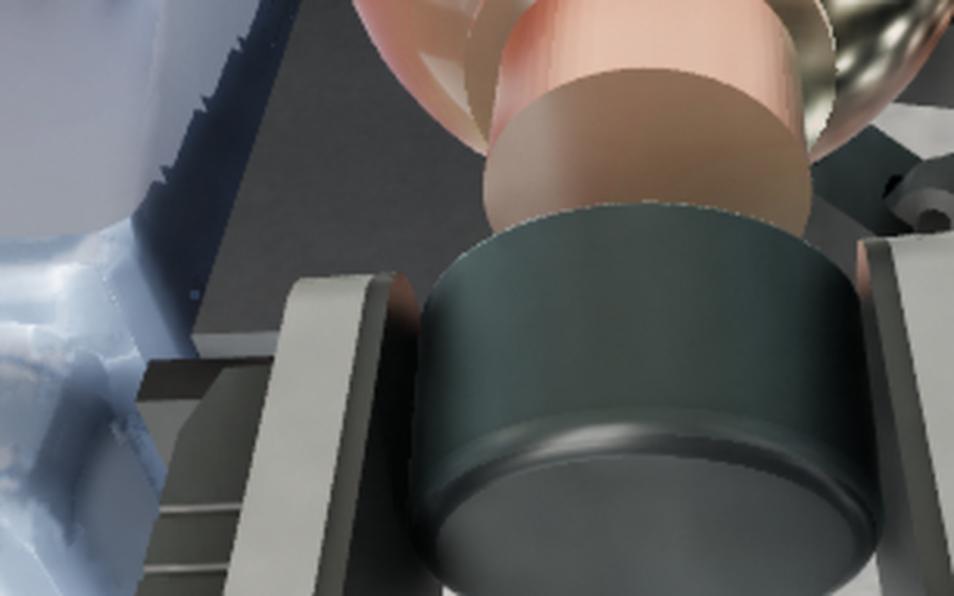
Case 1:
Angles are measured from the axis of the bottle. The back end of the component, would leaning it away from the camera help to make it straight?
No
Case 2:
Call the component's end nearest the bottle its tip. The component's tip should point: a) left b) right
b
